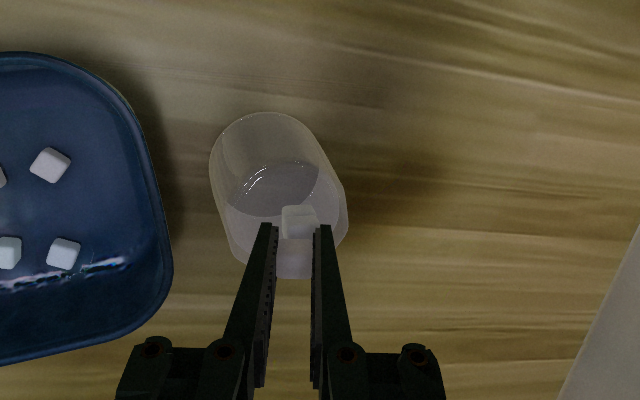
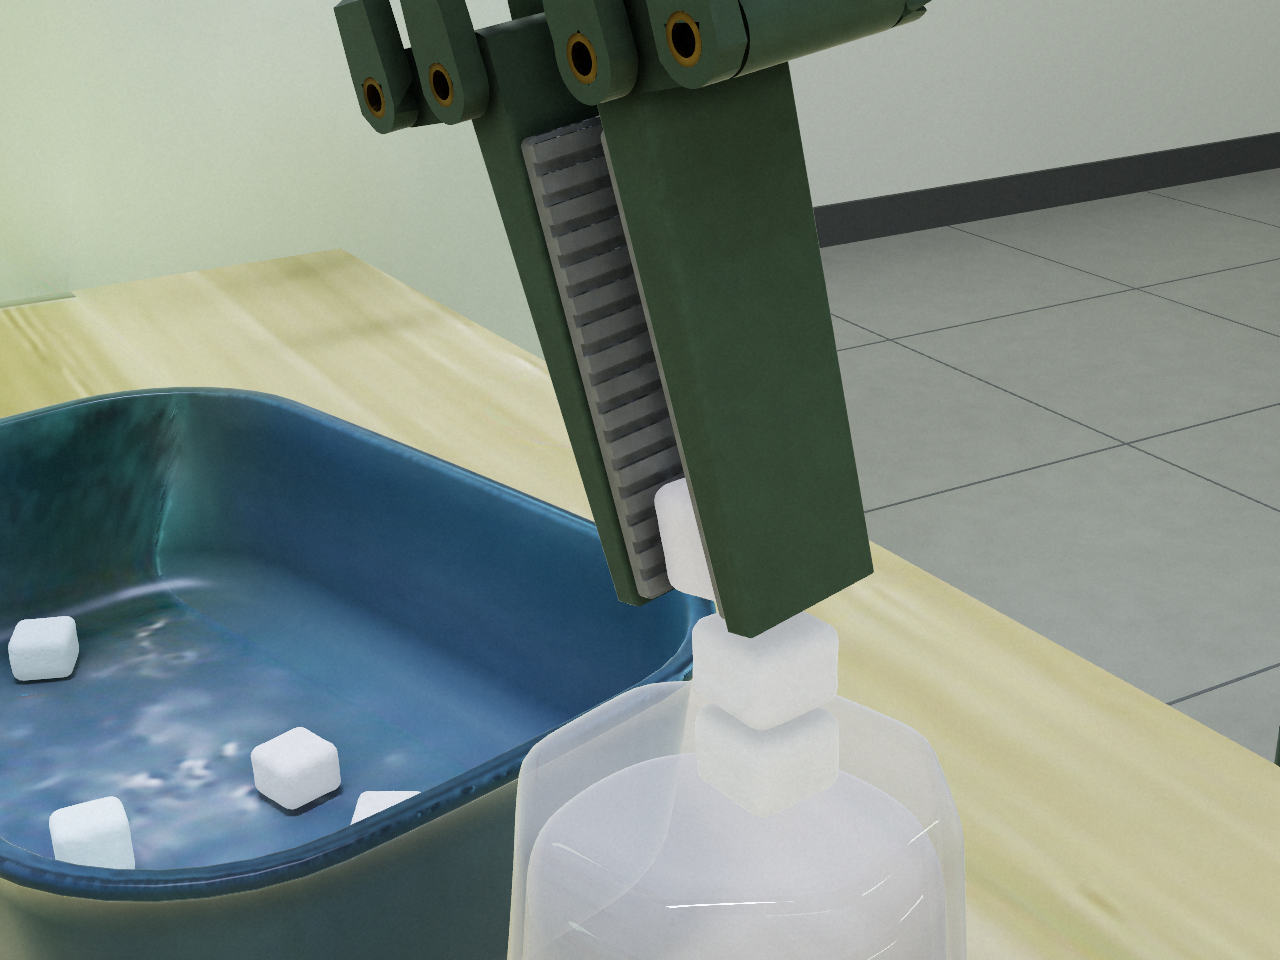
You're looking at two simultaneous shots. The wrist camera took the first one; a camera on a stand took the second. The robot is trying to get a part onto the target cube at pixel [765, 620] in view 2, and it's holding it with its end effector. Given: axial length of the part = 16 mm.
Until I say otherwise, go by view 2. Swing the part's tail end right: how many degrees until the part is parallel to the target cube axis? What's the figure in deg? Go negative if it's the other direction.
+9.6
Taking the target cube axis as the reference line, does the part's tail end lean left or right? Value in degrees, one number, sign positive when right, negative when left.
-9.6
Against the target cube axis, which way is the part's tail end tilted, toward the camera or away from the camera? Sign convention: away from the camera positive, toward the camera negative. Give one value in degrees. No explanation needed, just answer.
+8.2
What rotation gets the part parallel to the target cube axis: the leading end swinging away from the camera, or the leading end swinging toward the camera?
Away
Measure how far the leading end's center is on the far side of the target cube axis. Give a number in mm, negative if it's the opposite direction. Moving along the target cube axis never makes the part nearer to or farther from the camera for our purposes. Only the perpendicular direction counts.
+2.9
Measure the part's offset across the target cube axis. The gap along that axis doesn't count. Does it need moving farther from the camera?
No.
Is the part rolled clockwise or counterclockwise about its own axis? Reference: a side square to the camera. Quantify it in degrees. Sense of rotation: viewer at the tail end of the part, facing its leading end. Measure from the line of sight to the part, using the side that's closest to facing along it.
Counterclockwise, 35.7 degrees
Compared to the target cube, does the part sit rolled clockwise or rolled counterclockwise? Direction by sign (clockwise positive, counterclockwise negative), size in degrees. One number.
-0.4
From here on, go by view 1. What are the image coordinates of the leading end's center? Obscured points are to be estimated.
(295,249)
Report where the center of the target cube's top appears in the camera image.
(305,241)
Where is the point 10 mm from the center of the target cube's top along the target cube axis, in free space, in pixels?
(309,252)
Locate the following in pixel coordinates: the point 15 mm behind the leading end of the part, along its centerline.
(294,267)
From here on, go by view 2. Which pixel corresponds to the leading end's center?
(732,589)
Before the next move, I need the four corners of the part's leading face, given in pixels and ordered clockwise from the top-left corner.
(666,594), (731,568), (800,584), (733,612)
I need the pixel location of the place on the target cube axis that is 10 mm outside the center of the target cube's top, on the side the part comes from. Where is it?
(765,556)
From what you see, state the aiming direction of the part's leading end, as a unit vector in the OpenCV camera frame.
[0.18, 0.95, 0.24]
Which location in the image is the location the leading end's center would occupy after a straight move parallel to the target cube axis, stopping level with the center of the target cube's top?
(732,610)
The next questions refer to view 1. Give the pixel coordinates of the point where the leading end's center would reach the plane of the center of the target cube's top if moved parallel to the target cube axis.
(294,245)
